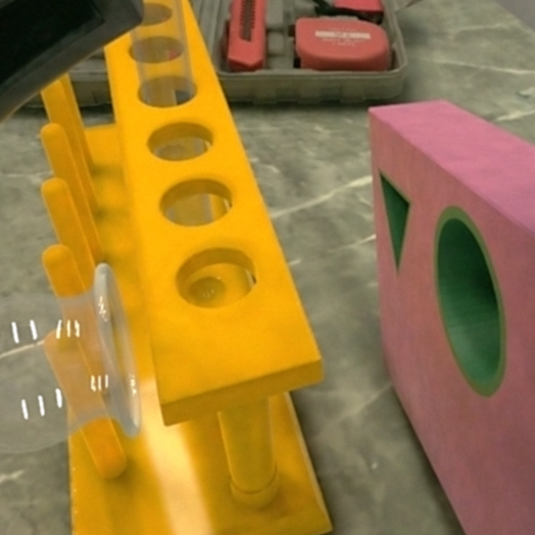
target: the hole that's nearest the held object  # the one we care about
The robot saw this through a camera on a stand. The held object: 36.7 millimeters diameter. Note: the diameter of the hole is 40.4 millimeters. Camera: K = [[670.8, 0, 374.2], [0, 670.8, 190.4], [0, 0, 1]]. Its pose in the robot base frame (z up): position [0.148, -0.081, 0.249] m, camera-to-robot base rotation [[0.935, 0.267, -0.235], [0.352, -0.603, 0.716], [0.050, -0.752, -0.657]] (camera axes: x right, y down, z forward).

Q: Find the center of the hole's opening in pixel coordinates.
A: (465, 299)
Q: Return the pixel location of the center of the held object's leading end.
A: (124, 347)
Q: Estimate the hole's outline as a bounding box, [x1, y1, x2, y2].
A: [437, 217, 500, 384]
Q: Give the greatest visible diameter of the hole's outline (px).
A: 169 px
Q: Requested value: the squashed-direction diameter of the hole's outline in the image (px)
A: 55 px
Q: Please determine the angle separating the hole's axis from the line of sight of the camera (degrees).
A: 71°
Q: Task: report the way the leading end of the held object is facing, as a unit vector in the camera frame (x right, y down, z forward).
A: [0.94, -0.19, 0.29]
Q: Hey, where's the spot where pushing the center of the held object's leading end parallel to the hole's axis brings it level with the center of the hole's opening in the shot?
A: (469, 286)
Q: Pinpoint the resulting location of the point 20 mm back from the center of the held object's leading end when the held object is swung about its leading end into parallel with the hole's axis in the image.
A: (21, 365)
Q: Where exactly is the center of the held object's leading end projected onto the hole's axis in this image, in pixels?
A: (129, 359)
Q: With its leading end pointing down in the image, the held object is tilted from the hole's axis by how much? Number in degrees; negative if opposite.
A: -4
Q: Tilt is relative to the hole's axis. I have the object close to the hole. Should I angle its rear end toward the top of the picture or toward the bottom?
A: Top
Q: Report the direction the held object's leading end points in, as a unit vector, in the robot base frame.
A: [0.76, 0.65, 0.00]
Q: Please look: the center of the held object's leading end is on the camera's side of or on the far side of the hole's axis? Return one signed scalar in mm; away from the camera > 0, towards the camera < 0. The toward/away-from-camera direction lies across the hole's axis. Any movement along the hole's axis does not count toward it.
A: -5.0
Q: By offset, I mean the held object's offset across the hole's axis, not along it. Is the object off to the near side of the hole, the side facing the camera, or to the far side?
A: near
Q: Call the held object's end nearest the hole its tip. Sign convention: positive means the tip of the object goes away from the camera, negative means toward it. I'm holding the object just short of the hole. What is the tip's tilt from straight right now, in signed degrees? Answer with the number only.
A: 3
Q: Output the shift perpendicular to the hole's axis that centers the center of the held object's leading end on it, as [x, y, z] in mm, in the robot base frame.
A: [-0.5, 0.6, -5.7]
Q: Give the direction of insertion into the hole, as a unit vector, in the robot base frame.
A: [0.81, 0.58, 0.00]
